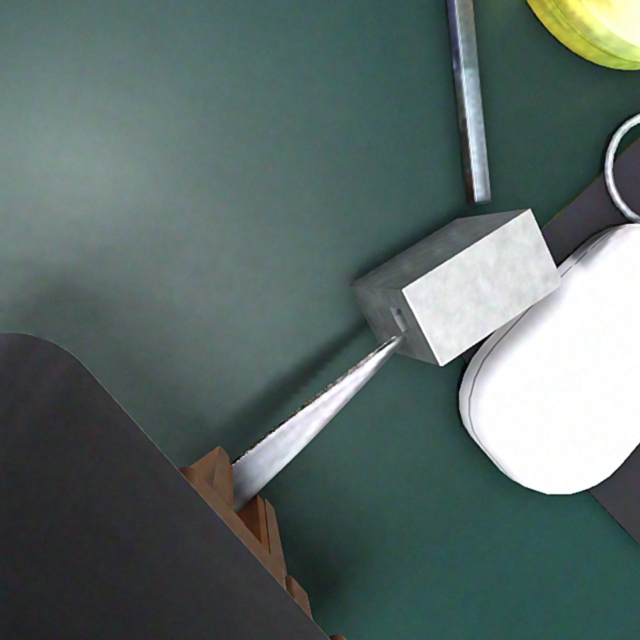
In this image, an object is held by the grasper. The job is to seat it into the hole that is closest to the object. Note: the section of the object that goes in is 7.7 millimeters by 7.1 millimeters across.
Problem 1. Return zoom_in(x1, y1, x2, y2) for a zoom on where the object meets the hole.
zoom_in(310, 280, 440, 410)
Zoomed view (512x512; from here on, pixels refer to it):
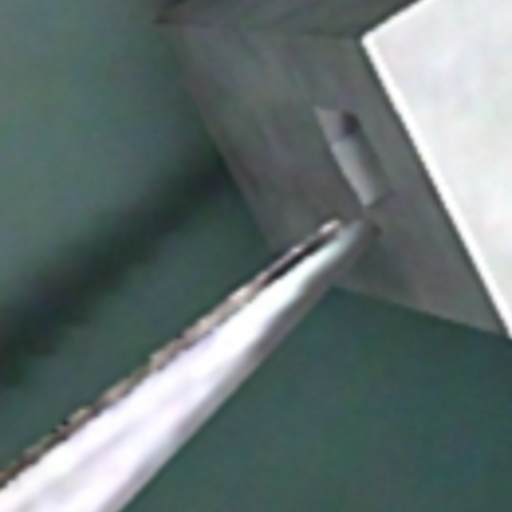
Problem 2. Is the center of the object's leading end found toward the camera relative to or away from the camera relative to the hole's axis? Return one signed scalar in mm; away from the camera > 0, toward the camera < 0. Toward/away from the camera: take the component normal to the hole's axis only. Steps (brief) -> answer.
Leading end at (357, 226), hole at (358, 160)
Gap along the axis ≈ 1.9 mm
Pushed straight in, it lands at (377, 212)
Its miss has a component of 12.4 px away from the camera
Scale that way ≈ 4.57 px/mm
Offset = 12.4 / 4.57 = 2.7 mm
=> 2.7
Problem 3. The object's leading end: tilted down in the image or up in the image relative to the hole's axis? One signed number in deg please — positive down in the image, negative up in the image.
-8
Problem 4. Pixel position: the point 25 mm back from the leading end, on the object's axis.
(107, 449)
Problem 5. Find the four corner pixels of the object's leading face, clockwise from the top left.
(333, 219), (368, 213), (383, 233), (347, 237)
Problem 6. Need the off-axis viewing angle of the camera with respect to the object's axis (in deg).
72°
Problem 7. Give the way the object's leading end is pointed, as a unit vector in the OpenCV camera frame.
[0.74, -0.63, 0.24]
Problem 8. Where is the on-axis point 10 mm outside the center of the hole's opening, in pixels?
(247, 232)
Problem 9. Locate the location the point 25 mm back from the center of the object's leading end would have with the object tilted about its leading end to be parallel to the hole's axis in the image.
(76, 409)
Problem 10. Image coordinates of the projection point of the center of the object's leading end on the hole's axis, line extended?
(337, 174)
